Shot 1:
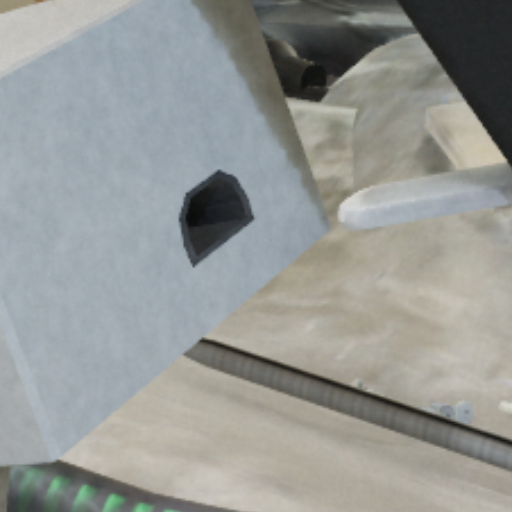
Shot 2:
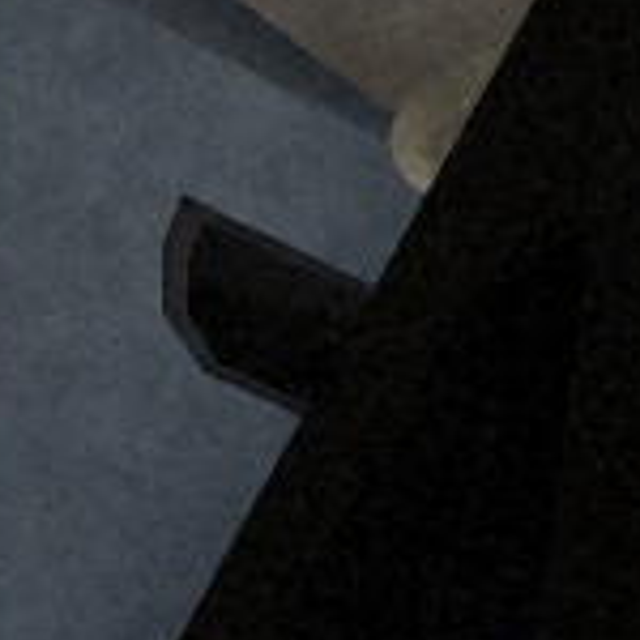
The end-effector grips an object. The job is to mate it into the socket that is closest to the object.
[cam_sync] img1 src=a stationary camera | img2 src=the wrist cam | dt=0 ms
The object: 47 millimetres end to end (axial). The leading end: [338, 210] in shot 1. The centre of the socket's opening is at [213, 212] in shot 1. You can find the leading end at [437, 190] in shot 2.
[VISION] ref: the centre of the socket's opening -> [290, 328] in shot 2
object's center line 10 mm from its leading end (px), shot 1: [456, 189]
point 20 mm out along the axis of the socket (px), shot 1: [426, 175]
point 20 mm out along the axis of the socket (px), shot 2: [638, 208]
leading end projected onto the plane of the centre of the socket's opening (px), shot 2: [266, 255]
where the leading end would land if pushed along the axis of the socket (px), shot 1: [231, 228]

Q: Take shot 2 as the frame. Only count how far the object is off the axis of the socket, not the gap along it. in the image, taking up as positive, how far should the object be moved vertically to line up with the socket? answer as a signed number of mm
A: -3 mm

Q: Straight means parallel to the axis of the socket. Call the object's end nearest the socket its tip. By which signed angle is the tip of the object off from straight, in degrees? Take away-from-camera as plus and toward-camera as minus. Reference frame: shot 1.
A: -6°

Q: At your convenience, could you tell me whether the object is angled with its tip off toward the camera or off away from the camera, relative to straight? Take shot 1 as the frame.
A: Toward
